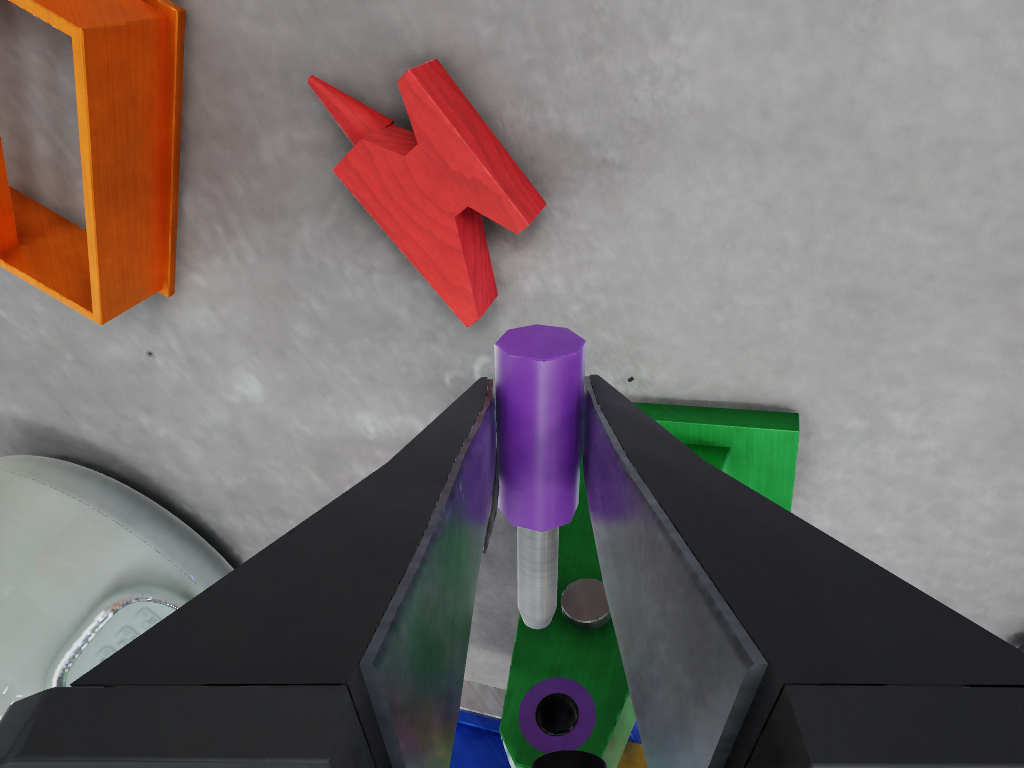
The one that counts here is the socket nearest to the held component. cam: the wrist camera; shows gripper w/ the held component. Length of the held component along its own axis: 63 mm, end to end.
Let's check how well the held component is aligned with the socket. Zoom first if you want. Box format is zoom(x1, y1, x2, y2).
zoom(360, 448, 680, 768)
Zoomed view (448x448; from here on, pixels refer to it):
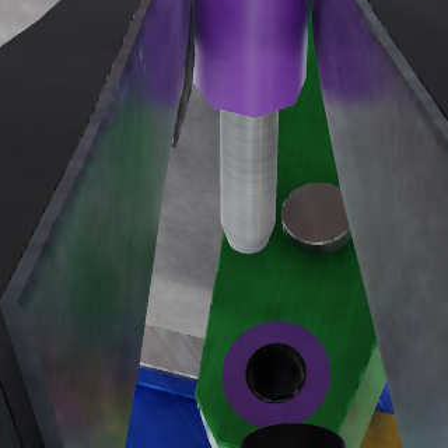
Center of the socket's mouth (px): (275, 372)
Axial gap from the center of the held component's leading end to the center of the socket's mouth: 31.1 mm

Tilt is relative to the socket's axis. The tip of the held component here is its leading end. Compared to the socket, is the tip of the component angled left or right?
Left.
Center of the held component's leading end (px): (247, 239)

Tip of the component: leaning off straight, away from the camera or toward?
Toward

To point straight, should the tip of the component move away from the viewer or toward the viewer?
away

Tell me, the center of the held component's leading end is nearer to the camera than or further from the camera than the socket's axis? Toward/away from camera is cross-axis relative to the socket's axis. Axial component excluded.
Further

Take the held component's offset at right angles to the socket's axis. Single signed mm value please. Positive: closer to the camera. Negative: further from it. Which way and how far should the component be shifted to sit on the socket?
2.6
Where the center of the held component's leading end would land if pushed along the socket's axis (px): (276, 356)

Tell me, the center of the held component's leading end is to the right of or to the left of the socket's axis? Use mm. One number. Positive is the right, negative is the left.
0.7

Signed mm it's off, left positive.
-0.7 mm
